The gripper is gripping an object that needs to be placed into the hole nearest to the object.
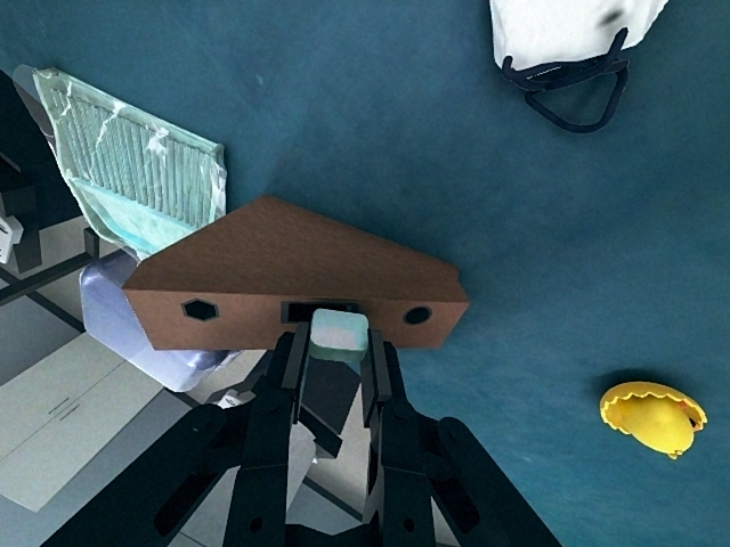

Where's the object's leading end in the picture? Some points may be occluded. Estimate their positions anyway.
[339, 318]
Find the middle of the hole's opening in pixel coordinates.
[319, 313]
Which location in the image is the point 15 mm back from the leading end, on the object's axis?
[338, 342]
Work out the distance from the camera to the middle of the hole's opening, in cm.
13.6 cm
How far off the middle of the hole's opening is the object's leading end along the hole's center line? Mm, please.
3.5 mm
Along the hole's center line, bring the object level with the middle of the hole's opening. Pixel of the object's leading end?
[339, 312]
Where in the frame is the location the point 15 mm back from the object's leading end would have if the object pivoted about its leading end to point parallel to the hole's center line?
[342, 343]
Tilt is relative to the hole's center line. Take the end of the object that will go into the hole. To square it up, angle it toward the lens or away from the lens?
Toward the lens
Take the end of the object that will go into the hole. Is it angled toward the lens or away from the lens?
Away from the lens
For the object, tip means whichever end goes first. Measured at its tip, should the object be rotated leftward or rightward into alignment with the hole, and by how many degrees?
Leftward, 7.0°
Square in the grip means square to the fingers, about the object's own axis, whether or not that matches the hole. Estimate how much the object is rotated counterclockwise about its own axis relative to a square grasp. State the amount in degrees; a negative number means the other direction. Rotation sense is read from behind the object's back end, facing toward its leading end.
-2.4
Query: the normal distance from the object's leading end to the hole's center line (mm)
9.8
